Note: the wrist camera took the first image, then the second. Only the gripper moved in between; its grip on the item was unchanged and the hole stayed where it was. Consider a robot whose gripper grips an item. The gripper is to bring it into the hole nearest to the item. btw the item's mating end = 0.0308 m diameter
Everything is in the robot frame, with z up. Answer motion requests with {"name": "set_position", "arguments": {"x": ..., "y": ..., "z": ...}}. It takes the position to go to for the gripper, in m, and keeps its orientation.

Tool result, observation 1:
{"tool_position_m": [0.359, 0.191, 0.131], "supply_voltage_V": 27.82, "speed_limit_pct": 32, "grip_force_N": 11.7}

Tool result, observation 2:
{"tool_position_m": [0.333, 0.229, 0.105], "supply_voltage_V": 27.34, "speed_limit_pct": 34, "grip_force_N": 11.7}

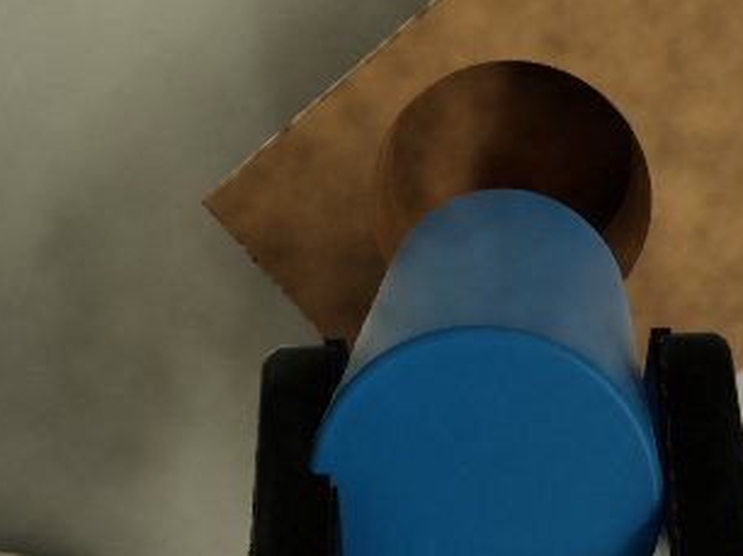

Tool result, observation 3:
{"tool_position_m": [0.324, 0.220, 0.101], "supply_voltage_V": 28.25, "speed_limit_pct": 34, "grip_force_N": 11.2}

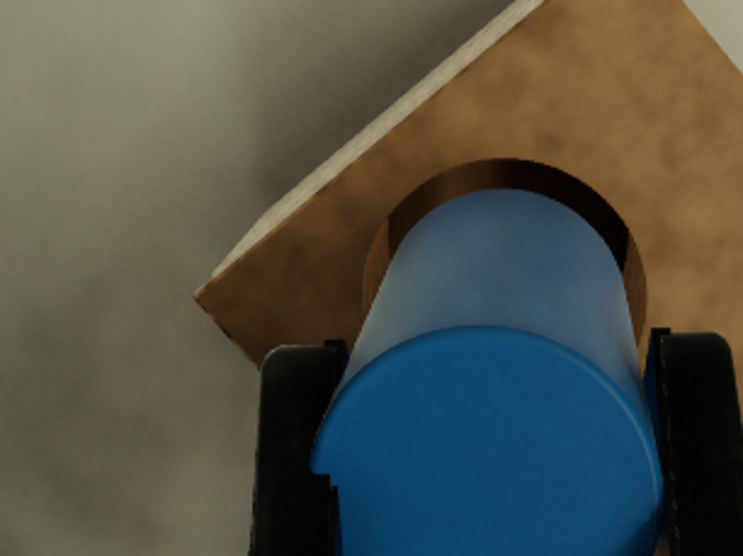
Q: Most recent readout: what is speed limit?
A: 34%
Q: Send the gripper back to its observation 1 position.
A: {"name": "set_position", "arguments": {"x": 0.359, "y": 0.191, "z": 0.131}}
